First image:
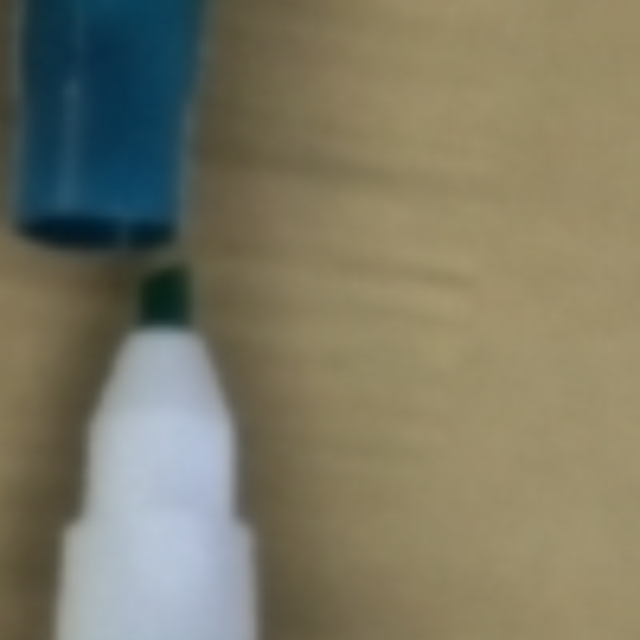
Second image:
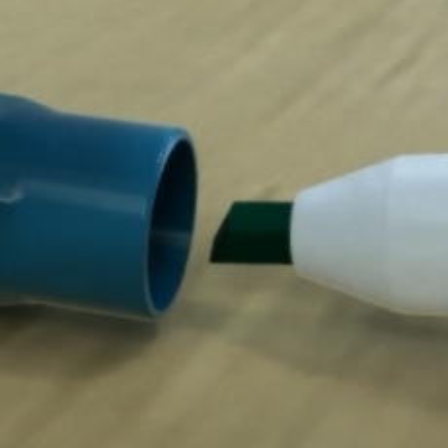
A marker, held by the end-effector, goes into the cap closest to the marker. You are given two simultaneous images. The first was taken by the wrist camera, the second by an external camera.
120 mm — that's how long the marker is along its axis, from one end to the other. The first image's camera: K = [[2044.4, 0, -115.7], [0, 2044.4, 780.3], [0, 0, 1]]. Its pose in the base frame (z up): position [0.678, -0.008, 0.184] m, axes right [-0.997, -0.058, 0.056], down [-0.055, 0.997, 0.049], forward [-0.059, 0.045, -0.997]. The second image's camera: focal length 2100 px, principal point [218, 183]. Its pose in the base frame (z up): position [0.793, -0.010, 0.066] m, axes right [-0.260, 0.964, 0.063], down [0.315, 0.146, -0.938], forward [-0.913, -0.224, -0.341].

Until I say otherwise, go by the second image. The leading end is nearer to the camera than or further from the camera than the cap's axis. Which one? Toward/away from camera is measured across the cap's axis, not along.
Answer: Further
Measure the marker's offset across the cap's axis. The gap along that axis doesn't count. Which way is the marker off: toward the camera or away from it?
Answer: Away from the camera, 8.0 mm.
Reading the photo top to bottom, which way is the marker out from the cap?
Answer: Toward the bottom
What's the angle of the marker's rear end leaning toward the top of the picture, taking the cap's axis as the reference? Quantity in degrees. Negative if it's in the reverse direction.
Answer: 7.3
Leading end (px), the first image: [170, 260]
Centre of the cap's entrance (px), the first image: [96, 233]
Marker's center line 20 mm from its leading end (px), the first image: [163, 484]
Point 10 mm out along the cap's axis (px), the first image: [88, 351]
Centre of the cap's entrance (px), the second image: [172, 225]
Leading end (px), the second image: [207, 239]
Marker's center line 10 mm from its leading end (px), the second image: [332, 240]
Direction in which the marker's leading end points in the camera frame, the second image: [-0.96, 0.00, 0.26]
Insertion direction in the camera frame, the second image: [-0.96, -0.13, 0.23]
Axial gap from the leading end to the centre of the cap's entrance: 0.9 mm
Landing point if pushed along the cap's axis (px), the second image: [196, 237]
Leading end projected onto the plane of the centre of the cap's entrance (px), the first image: [170, 249]
